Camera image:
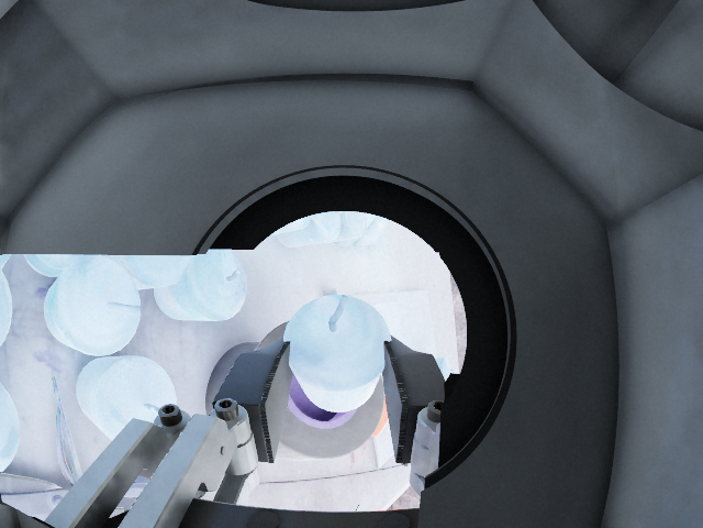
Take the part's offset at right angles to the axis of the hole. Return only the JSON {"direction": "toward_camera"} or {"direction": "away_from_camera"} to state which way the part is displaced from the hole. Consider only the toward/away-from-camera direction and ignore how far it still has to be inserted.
{"direction": "away_from_camera"}
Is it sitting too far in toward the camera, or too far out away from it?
Too far out away from it
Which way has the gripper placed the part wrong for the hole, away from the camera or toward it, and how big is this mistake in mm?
Away from the camera, 1.6 mm.
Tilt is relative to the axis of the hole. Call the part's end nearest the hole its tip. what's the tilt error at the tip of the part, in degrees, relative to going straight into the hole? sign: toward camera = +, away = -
-22°
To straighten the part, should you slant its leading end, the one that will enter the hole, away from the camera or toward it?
toward
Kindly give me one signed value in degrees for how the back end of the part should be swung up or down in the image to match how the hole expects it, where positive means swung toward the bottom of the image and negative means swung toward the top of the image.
+18°
